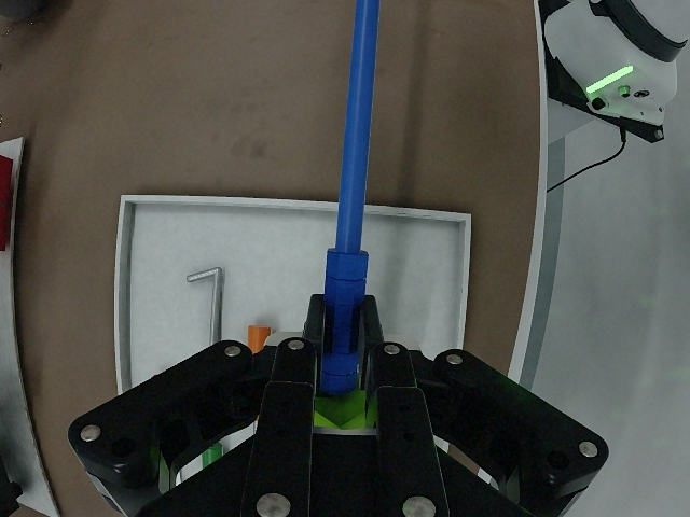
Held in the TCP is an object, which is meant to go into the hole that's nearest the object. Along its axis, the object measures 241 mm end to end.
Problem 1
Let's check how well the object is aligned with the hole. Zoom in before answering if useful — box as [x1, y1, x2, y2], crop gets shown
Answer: [230, 240, 410, 420]
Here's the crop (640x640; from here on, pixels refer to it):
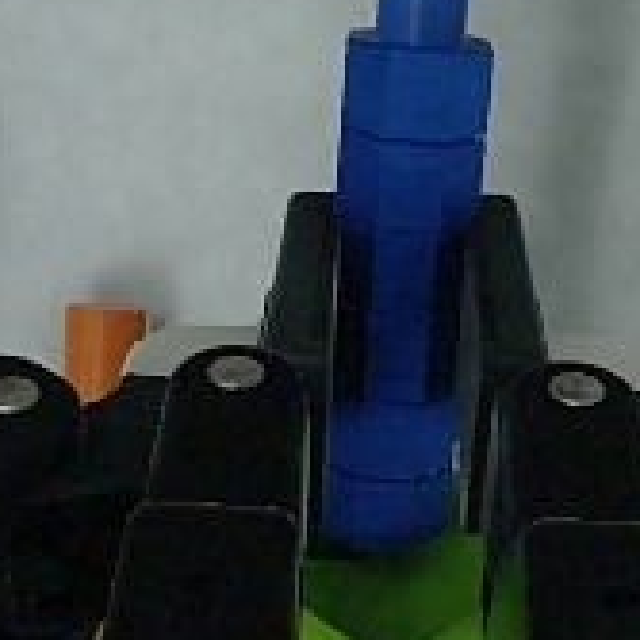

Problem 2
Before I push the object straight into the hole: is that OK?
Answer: No. Tilt the object's rear end 4 degrees toward the camera, pivoting on its leading end. Move the object 5.9 mm left and 1.8 mm away from the camera. Then guide it straight in.
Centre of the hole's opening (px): (332, 516)
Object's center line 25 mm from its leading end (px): (395, 334)
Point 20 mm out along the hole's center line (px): (338, 378)
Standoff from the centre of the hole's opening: 1.3 mm
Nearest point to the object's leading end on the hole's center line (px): (332, 508)
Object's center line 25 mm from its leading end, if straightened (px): (390, 340)
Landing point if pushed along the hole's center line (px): (379, 527)
